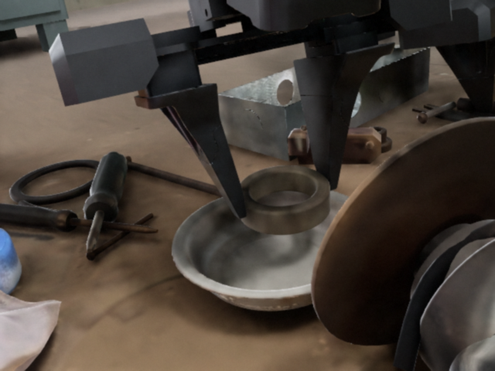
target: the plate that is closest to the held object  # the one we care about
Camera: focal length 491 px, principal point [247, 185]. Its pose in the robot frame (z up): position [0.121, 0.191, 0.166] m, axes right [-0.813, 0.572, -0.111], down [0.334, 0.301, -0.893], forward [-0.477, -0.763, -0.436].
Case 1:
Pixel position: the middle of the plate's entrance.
[273, 230]

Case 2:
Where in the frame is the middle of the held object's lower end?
[284, 208]

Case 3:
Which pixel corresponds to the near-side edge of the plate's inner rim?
[277, 290]

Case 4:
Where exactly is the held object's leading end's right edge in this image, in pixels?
[330, 204]

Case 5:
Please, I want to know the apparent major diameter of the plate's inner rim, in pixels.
193 px

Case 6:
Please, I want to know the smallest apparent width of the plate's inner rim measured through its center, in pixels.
102 px

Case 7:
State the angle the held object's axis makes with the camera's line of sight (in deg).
57.0 degrees

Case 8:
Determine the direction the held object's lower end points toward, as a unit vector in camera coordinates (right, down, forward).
[0.11, 0.86, 0.50]

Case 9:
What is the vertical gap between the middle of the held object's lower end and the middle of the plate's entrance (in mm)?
2.6 mm

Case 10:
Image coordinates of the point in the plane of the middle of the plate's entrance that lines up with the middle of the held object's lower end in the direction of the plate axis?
[284, 213]

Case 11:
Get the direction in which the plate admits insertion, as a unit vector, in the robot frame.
[0.00, 0.00, -1.00]

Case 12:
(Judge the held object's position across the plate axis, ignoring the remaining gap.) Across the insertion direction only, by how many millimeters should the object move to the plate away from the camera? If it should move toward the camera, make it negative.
-16.9 mm

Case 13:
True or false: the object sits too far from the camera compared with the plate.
True

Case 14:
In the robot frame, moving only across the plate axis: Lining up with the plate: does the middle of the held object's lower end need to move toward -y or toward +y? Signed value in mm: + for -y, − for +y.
-9.8

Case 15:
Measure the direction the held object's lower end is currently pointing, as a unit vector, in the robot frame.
[-0.04, -0.06, -1.00]

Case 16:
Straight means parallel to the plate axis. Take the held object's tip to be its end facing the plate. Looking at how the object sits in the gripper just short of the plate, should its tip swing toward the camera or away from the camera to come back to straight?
Its tip should swing 4.0° toward the camera.

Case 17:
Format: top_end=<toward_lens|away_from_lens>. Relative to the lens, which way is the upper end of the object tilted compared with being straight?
top_end=toward_lens

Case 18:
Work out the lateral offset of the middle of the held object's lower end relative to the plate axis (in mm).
18.2 mm

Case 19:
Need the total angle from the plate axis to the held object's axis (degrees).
4.0 degrees
